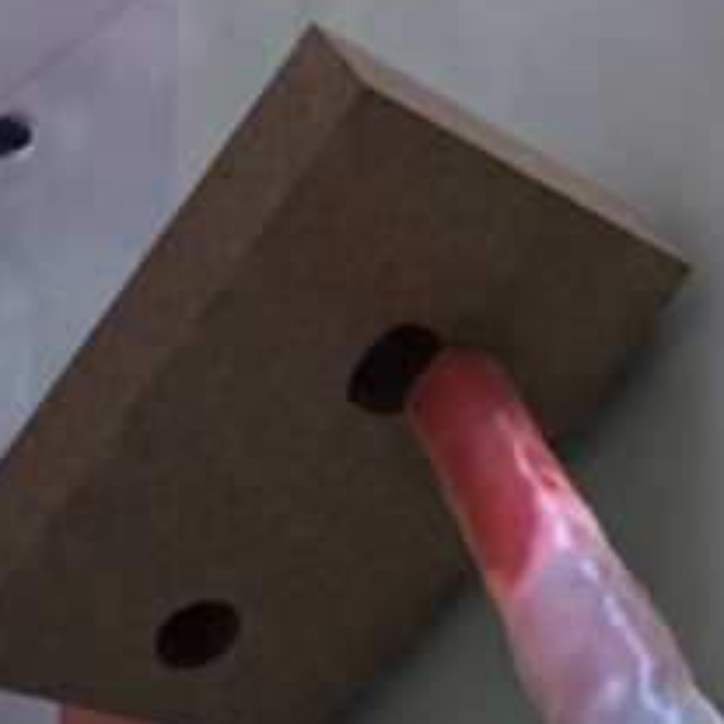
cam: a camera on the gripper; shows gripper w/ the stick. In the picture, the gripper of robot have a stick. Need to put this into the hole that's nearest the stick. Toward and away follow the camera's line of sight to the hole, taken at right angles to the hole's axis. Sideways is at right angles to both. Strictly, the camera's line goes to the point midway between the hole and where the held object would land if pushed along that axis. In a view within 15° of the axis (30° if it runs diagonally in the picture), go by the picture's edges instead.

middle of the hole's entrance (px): (396, 370)
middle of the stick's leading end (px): (454, 389)
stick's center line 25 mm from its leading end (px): (491, 459)
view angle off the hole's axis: 44°
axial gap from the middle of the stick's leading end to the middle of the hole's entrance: 4 mm
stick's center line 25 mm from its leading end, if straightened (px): (513, 471)
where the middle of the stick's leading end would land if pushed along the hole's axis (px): (446, 377)
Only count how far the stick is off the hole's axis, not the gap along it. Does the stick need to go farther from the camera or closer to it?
Closer to the camera, by 9 mm.
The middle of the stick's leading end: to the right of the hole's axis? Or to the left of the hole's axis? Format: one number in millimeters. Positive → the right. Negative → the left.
7
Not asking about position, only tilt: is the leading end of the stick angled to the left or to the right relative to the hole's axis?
right
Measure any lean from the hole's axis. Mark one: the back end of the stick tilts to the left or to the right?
left
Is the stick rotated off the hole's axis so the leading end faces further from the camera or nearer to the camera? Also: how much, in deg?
12° further
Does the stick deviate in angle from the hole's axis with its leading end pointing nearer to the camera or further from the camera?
further
